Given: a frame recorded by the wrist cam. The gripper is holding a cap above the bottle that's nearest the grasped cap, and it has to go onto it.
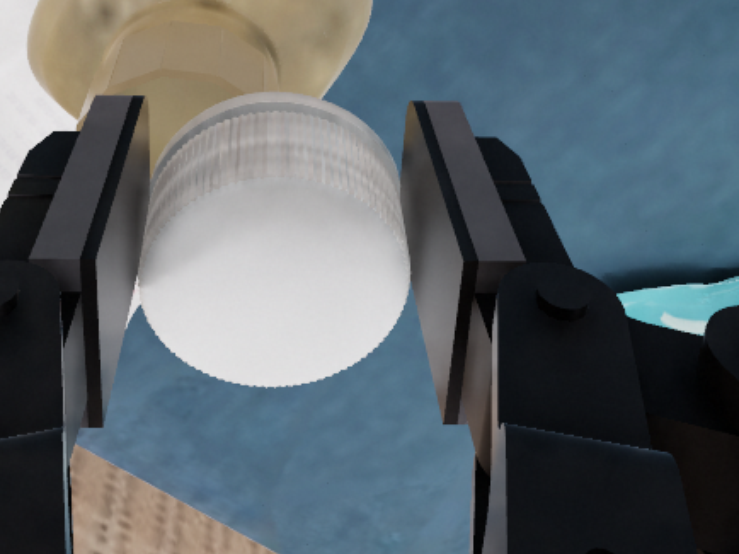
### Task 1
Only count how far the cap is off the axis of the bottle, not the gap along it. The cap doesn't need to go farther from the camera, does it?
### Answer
No, it doesn't.
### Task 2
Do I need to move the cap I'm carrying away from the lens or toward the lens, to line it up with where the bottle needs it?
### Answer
I need to move it toward the lens.
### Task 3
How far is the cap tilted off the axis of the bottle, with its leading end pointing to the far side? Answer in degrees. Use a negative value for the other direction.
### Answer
1
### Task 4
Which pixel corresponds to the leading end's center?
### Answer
(275, 200)
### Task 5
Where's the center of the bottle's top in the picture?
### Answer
(178, 159)
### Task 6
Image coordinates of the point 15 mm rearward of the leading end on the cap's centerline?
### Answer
(275, 269)
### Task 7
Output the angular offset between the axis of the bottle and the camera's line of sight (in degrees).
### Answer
36 deg
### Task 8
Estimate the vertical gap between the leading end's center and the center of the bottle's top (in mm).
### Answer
5.4 mm
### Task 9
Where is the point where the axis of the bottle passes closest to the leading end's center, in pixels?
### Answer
(174, 181)
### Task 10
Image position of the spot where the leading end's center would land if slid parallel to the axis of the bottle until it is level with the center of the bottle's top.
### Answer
(275, 178)
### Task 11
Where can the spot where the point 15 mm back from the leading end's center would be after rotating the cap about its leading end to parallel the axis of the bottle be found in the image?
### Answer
(275, 271)
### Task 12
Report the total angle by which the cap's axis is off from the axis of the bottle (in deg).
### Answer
1 deg
